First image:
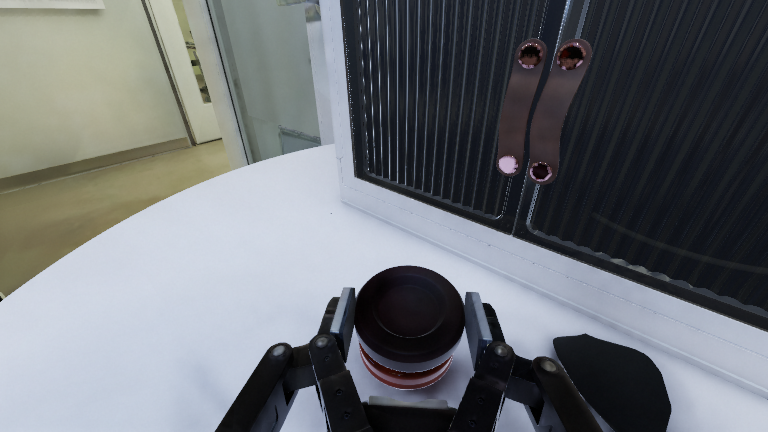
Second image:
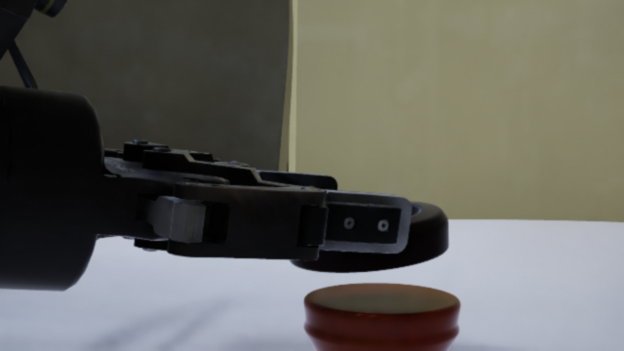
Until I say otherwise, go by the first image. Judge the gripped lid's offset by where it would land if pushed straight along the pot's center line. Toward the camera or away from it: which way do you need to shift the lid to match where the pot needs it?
Away
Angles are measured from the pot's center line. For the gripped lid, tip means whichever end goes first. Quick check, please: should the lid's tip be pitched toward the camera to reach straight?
Yes
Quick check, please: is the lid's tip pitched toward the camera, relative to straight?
No
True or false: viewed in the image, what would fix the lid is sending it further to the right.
False
